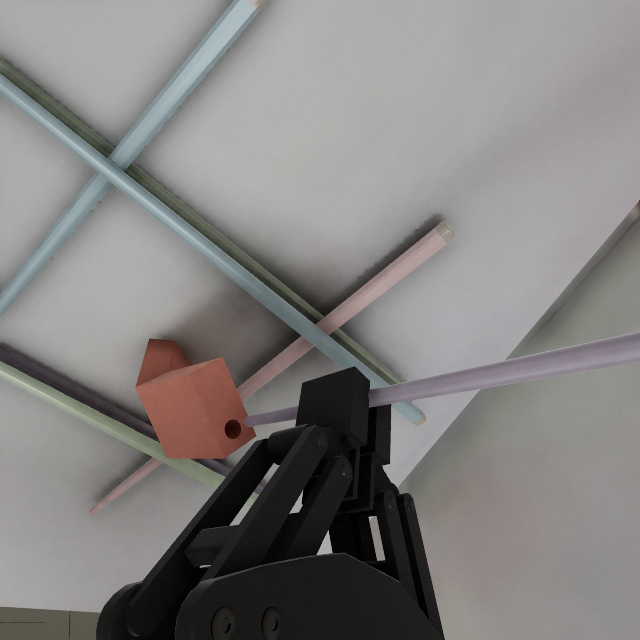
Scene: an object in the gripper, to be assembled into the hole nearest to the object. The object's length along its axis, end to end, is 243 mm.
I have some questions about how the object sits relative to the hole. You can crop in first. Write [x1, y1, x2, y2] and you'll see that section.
[190, 360, 310, 480]
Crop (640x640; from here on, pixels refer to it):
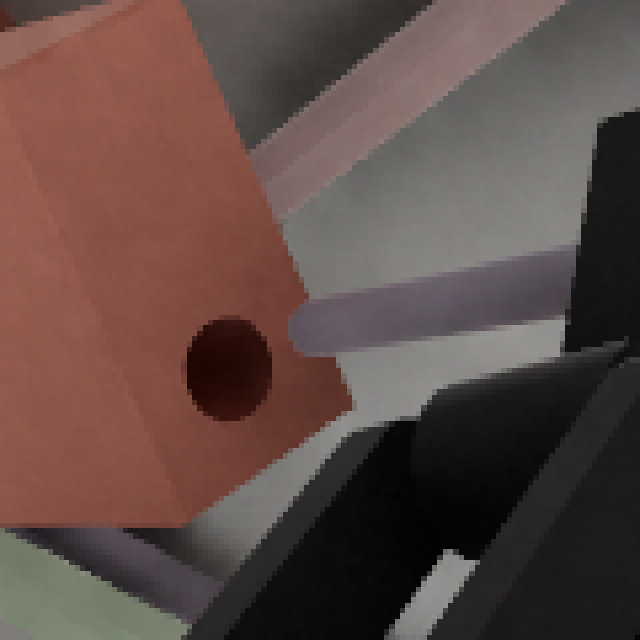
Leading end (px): [301, 331]
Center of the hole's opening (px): [229, 369]
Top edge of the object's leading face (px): [298, 302]
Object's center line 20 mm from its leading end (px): [542, 285]
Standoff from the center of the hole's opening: 8.3 mm
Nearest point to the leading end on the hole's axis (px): [302, 363]
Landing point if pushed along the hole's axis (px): [227, 338]
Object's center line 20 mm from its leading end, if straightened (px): [503, 313]

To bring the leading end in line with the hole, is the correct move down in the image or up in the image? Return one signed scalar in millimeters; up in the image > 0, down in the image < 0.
-2.0

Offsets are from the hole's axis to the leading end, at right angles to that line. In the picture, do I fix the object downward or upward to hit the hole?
Fix it downward in the picture.

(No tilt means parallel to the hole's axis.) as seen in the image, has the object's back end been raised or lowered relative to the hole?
it's been raised.

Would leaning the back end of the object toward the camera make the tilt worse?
No
